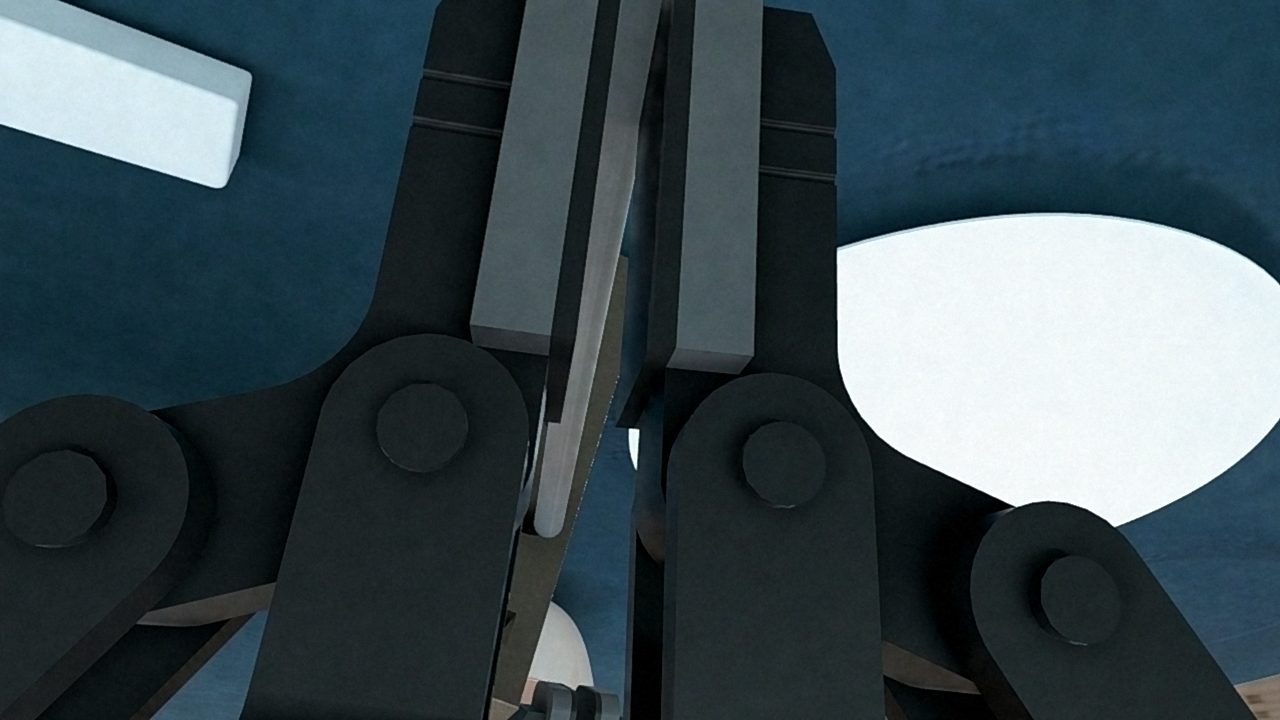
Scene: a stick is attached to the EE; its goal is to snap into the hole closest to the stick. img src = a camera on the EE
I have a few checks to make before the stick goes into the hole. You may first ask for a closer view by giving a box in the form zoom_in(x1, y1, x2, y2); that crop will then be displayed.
zoom_in(450, 440, 630, 620)
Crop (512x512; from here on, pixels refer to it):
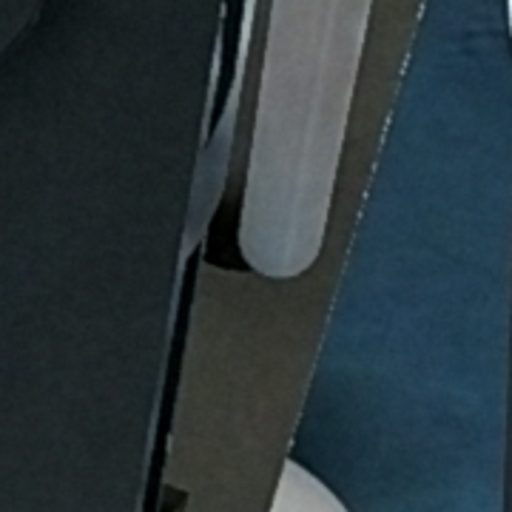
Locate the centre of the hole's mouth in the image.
(234, 211)
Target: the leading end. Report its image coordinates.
(279, 242)
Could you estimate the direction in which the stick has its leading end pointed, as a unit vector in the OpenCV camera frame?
[-0.15, 0.53, 0.83]
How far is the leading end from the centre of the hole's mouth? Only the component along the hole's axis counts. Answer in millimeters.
8.0 mm
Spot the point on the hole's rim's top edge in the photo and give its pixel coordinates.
(239, 152)
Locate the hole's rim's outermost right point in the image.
(296, 222)
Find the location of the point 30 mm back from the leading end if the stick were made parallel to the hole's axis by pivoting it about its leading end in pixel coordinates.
(421, 50)
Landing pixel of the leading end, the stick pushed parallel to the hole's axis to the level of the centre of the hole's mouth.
(247, 286)
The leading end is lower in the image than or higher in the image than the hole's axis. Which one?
lower
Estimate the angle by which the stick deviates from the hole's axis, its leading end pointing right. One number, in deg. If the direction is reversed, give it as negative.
13
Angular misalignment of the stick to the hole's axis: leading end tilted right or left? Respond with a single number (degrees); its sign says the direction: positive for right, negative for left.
13
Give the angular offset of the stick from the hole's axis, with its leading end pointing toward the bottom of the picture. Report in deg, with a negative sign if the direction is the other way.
-4
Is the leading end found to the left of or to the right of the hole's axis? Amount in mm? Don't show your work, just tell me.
right, 1.4 mm
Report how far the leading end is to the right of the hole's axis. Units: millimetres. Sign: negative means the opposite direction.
1.4
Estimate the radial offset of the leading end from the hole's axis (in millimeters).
6.0 mm
